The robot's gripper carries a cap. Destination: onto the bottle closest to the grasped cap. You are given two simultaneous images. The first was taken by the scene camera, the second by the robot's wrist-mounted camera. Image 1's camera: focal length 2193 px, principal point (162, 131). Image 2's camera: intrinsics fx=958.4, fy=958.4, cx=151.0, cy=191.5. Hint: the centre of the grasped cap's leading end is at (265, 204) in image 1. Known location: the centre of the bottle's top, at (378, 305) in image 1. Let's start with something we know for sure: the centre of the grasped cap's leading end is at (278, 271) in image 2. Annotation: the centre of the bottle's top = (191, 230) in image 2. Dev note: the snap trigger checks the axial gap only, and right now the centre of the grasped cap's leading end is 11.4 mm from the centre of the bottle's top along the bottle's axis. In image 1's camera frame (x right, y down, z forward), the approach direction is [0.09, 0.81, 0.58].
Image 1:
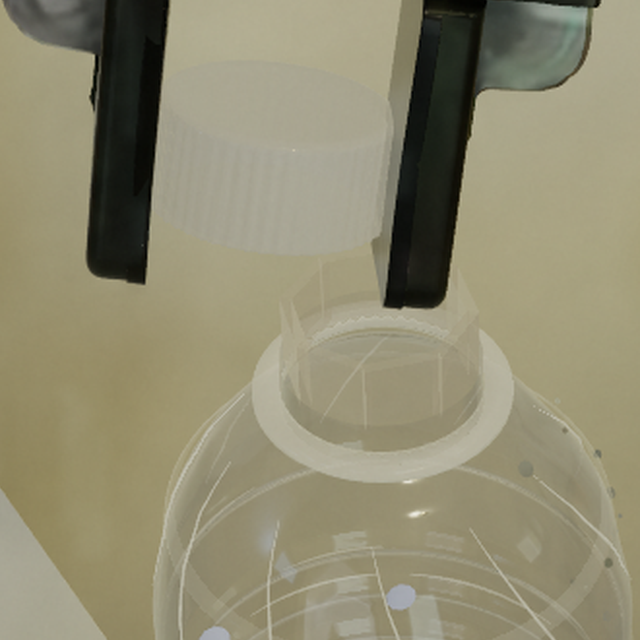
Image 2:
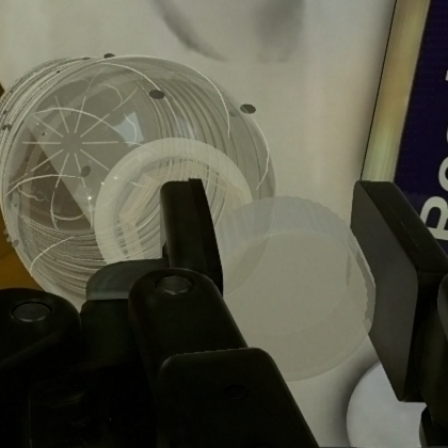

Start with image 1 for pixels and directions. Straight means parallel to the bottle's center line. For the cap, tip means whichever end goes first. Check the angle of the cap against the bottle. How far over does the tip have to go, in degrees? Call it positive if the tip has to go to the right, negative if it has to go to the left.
+10°
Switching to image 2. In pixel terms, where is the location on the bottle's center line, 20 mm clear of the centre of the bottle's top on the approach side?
(220, 252)
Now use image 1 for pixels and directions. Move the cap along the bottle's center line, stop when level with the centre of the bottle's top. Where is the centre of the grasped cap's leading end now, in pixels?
(271, 278)
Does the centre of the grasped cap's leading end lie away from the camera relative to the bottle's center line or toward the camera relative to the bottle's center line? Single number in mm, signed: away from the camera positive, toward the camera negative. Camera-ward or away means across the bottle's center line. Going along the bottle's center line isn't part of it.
6
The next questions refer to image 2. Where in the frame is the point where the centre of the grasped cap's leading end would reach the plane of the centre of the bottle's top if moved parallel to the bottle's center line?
(258, 258)
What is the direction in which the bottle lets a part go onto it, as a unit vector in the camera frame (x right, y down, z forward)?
[-0.20, -0.14, 0.97]
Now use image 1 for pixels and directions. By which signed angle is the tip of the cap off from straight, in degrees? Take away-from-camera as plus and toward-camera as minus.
-14°
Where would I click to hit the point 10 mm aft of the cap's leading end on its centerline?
(275, 126)
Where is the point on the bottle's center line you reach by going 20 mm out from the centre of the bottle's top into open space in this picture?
(373, 171)
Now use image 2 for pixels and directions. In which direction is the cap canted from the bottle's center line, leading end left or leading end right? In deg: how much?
10° right
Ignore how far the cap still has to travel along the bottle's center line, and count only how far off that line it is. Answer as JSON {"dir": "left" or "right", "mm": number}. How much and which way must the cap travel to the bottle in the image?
{"dir": "left", "mm": 13}
